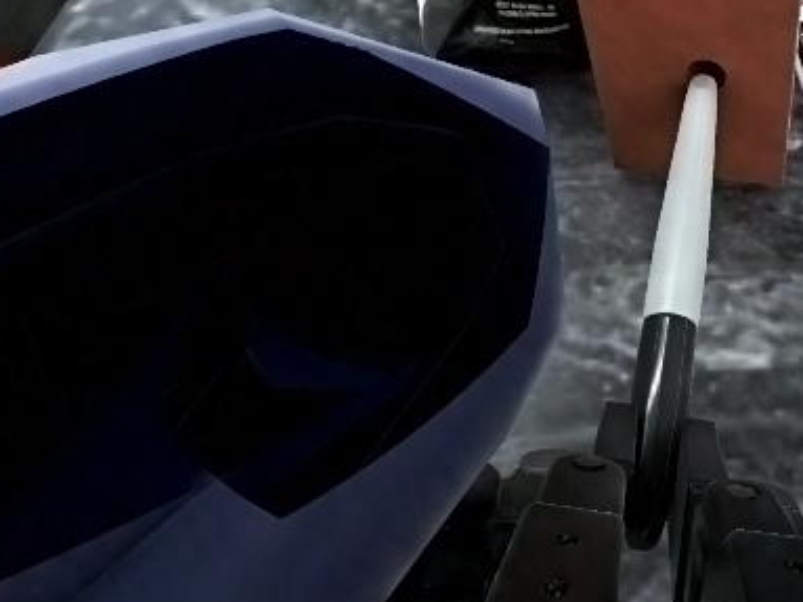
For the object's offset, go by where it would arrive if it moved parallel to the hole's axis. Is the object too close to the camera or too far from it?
Too far
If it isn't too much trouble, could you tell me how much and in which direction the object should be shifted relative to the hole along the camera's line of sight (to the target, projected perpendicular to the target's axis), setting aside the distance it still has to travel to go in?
2 mm toward the camera
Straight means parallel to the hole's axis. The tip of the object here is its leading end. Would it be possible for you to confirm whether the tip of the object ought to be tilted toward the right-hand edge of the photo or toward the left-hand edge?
It ought to be tilted toward the right-hand edge.
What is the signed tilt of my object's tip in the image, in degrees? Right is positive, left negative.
-4°
